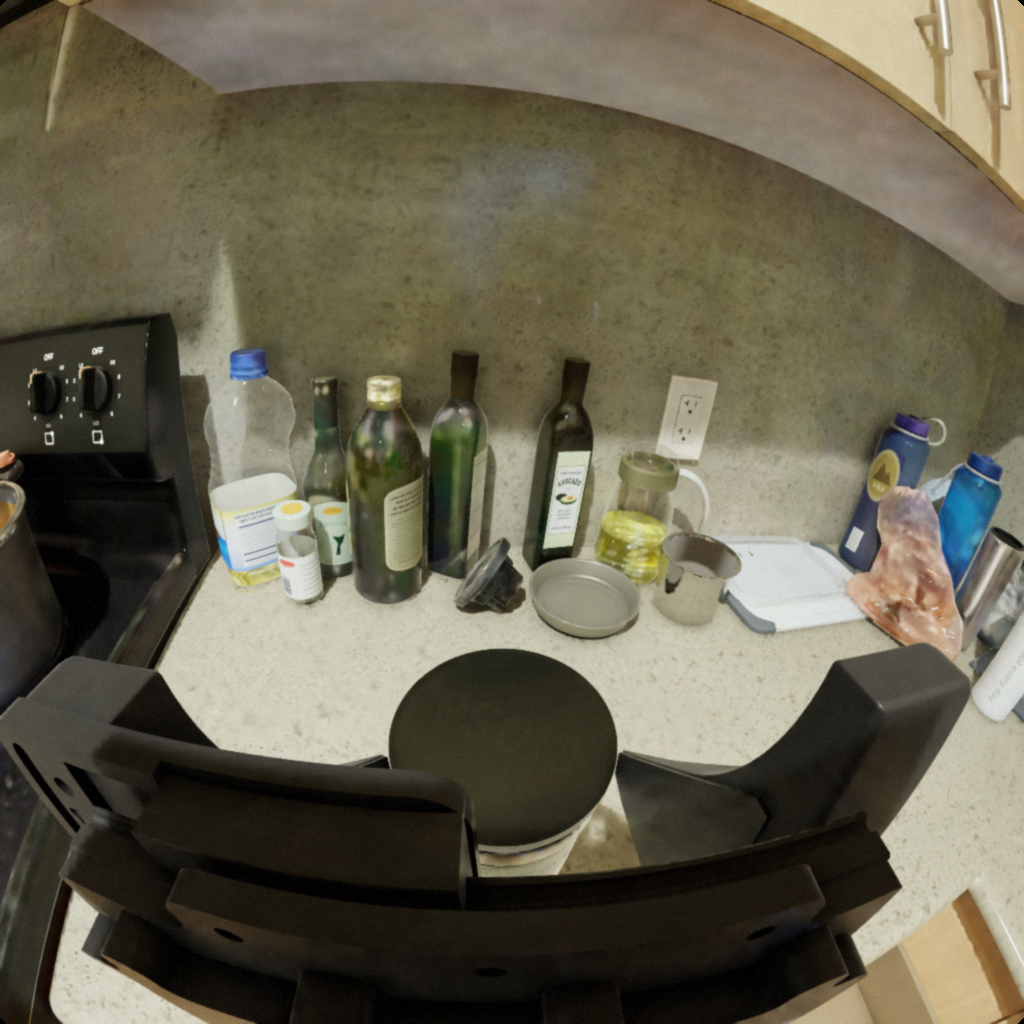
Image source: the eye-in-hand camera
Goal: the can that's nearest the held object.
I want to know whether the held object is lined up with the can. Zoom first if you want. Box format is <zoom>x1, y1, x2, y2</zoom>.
<zoom>330, 610, 690, 970</zoom>
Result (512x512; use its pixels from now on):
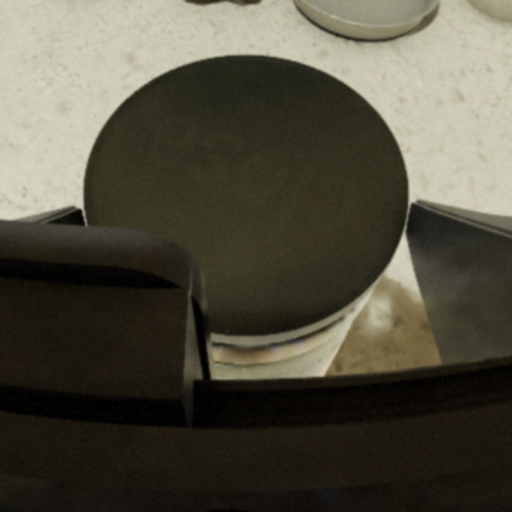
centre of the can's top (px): (242, 217)
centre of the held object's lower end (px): (246, 195)
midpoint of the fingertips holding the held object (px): (246, 224)
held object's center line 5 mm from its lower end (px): (246, 186)
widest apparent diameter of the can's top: 293 px
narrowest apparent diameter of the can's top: 234 px
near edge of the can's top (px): (219, 348)
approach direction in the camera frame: [-0.10, 0.87, 0.48]
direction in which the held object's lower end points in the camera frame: [-0.01, 0.81, 0.59]
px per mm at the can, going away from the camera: 3.2
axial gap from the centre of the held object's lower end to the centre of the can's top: 8.1 mm
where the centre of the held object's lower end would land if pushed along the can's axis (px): (243, 212)
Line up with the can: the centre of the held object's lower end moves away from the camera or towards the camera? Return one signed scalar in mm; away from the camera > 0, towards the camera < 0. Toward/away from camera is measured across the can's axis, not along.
-1.6
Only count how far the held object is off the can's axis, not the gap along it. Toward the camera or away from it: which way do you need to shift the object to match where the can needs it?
Toward
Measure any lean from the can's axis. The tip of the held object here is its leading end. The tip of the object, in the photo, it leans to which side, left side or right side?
right
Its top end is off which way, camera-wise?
Toward the camera.
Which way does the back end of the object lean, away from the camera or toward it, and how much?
Toward the camera, 8 degrees.
